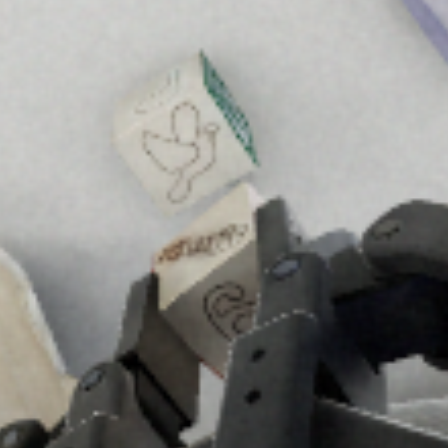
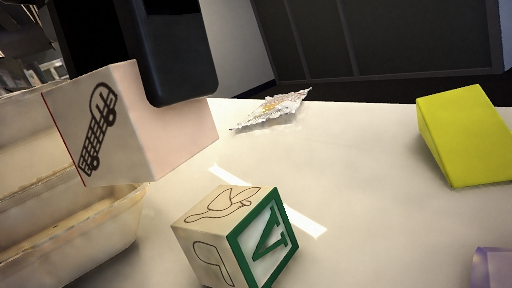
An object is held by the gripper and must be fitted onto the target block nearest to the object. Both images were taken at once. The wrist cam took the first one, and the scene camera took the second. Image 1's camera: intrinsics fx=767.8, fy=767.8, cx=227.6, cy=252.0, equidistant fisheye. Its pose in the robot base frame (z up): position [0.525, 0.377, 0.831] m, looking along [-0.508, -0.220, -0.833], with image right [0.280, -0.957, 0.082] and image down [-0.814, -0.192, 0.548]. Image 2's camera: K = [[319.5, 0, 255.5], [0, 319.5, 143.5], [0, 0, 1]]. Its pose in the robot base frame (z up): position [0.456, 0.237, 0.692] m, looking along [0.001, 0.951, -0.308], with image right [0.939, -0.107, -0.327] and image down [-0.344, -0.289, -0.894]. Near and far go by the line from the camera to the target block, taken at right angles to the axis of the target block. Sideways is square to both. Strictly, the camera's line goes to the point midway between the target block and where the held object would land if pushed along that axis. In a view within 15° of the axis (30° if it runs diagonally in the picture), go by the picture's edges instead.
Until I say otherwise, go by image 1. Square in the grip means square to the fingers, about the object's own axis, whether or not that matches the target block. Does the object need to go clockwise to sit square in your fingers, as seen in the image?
Yes
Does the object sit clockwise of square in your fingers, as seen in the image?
No
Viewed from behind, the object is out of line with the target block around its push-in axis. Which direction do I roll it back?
Clockwise
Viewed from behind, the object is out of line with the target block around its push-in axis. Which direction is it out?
Counterclockwise
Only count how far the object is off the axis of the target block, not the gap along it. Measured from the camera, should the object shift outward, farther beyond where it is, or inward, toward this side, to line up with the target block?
Inward
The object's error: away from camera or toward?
Away from the camera.
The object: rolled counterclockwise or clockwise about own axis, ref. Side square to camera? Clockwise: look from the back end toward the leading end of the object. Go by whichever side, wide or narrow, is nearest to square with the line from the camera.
counterclockwise
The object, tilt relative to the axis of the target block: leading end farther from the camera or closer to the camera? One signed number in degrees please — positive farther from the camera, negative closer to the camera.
3
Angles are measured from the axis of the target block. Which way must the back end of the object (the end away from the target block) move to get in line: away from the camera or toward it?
Away from the camera
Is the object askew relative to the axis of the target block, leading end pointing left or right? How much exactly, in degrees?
1° right
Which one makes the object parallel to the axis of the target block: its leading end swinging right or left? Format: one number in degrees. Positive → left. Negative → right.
1
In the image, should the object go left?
Yes
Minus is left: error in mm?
9.9 mm
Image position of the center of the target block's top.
(185, 154)
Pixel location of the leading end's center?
(235, 254)
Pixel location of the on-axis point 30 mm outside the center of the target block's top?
(189, 208)
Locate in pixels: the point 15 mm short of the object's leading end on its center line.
(239, 285)
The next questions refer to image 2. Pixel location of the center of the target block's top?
(222, 205)
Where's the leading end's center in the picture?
(155, 162)
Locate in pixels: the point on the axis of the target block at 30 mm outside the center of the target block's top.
(191, 133)
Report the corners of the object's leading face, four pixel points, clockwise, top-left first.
(85, 188), (154, 149), (220, 138), (157, 182)
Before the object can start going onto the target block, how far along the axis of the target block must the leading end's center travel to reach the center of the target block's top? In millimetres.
28.8 mm
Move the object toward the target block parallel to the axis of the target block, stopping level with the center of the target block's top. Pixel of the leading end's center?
(192, 238)
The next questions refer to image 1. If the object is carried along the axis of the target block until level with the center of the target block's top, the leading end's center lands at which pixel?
(226, 199)
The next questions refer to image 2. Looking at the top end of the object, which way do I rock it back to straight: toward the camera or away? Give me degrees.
Toward the camera, 2°
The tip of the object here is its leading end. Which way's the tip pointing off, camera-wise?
Toward the camera.
